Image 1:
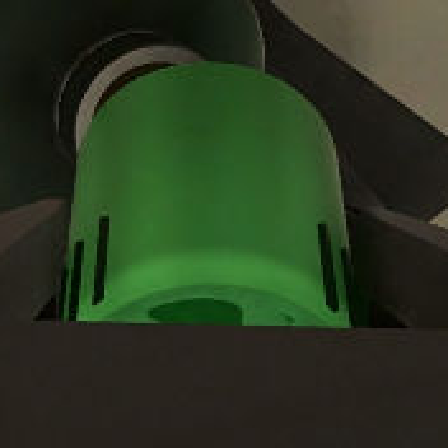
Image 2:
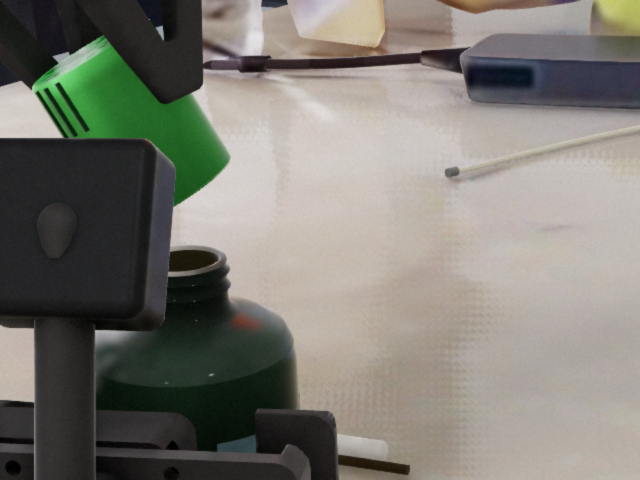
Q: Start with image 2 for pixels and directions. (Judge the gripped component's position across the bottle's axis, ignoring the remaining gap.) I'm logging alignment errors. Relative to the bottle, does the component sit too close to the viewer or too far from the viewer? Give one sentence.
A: It sits too close to the viewer.
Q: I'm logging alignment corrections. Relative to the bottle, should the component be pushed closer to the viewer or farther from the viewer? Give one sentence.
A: It should be pushed farther from the viewer.
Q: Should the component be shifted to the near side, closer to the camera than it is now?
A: No
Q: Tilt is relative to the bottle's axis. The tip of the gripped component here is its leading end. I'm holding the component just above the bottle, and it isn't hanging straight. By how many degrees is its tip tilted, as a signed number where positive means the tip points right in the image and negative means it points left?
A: 27°
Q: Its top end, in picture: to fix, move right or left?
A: right
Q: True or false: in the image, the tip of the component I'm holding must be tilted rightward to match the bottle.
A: False
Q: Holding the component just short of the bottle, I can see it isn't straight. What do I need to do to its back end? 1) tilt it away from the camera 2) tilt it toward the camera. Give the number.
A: 2
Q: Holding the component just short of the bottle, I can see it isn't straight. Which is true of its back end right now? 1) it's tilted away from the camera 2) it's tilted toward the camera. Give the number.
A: 1
